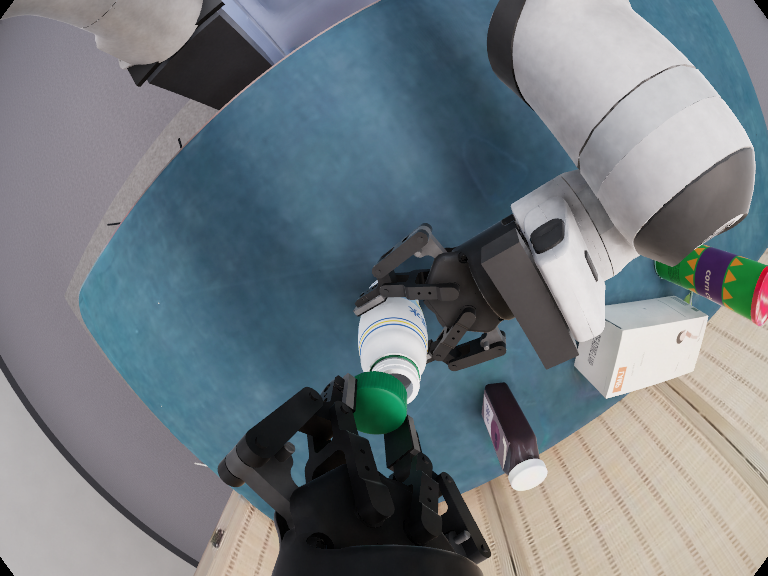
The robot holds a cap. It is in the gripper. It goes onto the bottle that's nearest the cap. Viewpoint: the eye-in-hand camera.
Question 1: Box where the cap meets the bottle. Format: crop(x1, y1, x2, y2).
crop(290, 330, 450, 490)
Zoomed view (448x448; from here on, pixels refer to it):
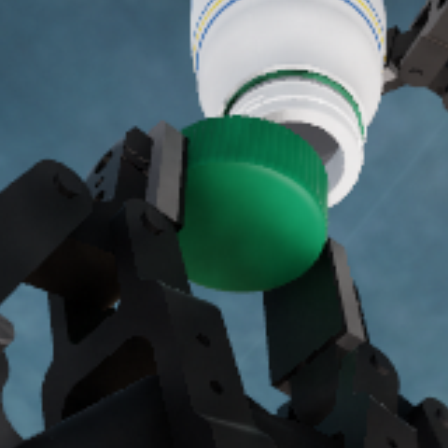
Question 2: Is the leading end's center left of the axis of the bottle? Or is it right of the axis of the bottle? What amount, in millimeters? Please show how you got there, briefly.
Leading end at [240, 185], bottle at [292, 165]
Gap along the axis ≈ 12.2 mm
Pushed straight on, it lands at [241, 157]
Its miss has a component of 51.2 px left
Scale that way ≈ 4.03 px/mm
Offset = 51.2 / 4.03 = 12.7 mm
Answer: left, 12.7 mm
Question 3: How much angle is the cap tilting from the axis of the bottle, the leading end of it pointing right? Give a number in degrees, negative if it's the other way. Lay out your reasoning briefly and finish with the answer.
Leading end at [240, 185]
10 mm back along its center line: [236, 213]
If it were straight, that would be at [238, 211]
The difference has a component of 1.9 px left
At about 4.4 px/mm, that's 1.9 / 4.4 = 0.4 mm
Its rear end leans asin(0.4 / 10) = 2° that way, so its leading end points right
Answer: 2
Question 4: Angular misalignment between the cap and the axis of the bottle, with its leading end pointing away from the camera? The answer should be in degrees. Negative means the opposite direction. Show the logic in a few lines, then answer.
Leading end at [240, 185]
10 mm back along its center line: [236, 213]
If it were straight, that would be at [238, 211]
The difference has a component of 1.8 px away from the camera
At about 3.39 px/mm, that's 1.8 / 3.39 = 0.5 mm
Its rear end leans asin(0.5 / 10) = 3° that way, so its leading end points toward the camera
Answer: -3
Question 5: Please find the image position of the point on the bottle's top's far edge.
[291, 218]
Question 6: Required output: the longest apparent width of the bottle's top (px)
137 px
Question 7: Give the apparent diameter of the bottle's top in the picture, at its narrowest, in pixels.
110 px
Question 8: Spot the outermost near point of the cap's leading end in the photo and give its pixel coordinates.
[239, 114]
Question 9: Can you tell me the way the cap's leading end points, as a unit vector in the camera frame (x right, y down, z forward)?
[0.05, -0.34, 0.94]
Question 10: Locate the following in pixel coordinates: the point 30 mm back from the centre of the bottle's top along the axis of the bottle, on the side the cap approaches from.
[295, 241]
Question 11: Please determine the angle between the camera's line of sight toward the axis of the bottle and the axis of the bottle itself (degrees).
35°
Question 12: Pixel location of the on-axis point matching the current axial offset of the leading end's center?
[293, 194]
